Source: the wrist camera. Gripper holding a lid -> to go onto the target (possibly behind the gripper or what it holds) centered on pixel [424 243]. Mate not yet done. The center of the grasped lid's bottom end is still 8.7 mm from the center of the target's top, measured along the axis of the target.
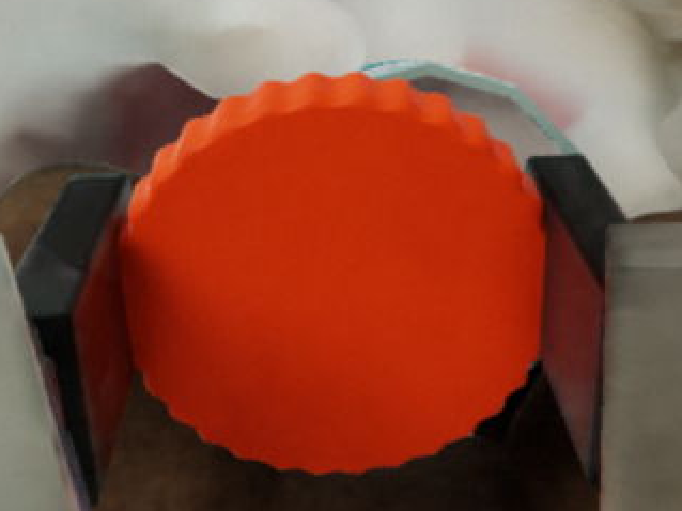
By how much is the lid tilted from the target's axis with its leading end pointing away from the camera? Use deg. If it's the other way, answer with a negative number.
-15

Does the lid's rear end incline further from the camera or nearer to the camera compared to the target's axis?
Further
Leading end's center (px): [335, 269]
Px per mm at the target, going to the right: 7.8
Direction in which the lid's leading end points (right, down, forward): [-0.02, -0.45, 0.89]
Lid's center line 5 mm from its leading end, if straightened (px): [335, 281]
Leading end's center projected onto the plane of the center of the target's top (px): [333, 251]
